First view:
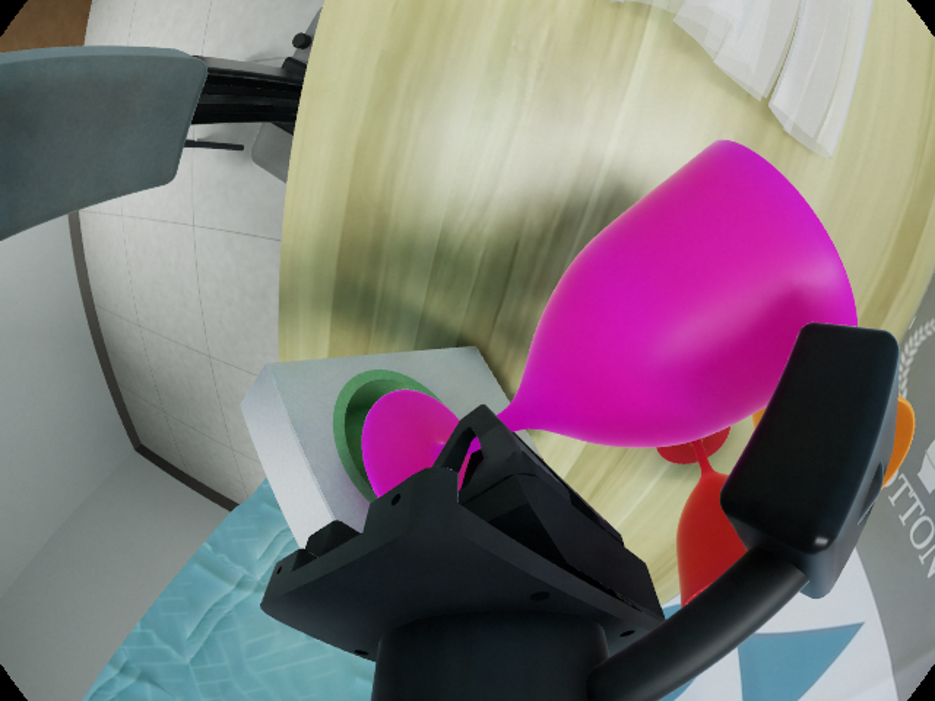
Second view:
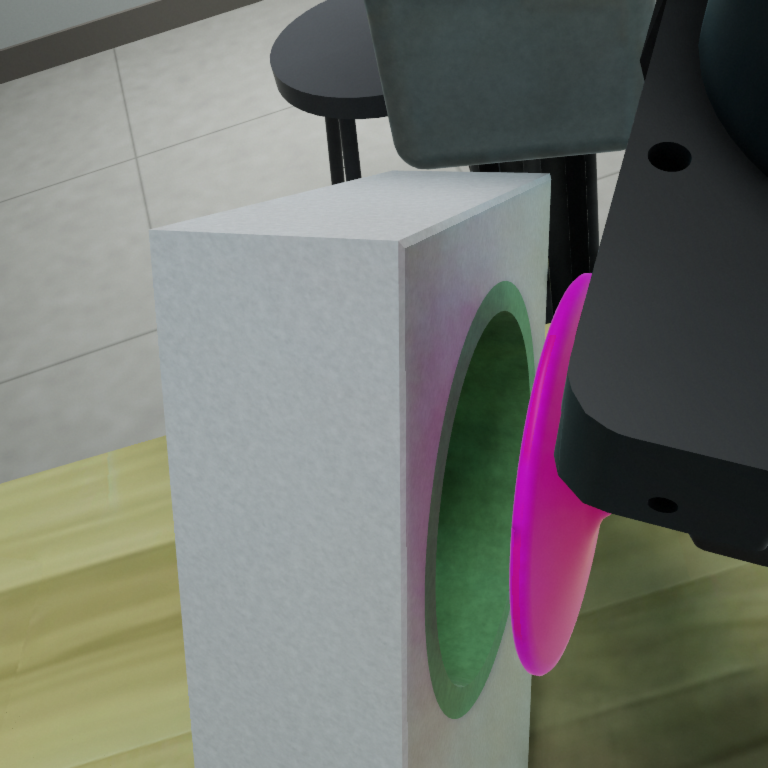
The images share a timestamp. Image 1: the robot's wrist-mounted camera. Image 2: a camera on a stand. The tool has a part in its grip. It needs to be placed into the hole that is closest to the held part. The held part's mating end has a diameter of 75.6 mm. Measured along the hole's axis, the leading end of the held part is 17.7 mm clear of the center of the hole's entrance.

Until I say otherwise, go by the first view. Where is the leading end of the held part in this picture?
(429, 463)
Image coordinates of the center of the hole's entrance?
(410, 443)
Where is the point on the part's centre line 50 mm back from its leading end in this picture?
(513, 418)
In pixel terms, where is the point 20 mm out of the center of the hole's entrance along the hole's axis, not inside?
(435, 427)
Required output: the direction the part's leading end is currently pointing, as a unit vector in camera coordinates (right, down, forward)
[-0.71, 0.51, 0.48]
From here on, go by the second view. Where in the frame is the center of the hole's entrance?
(490, 496)
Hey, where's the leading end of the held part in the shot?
(563, 471)
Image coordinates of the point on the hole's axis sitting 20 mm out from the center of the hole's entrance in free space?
(584, 508)
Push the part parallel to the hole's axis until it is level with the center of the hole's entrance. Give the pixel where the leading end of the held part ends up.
(473, 460)
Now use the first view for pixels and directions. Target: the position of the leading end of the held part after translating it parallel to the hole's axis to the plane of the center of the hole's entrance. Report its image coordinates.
(406, 476)
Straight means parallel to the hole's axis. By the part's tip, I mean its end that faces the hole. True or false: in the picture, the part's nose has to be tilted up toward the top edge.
False
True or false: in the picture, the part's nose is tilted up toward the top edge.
True
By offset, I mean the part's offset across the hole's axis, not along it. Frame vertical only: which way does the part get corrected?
Toward the top
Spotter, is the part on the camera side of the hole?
Yes
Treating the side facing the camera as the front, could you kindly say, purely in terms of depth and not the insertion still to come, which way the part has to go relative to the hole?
Toward the back
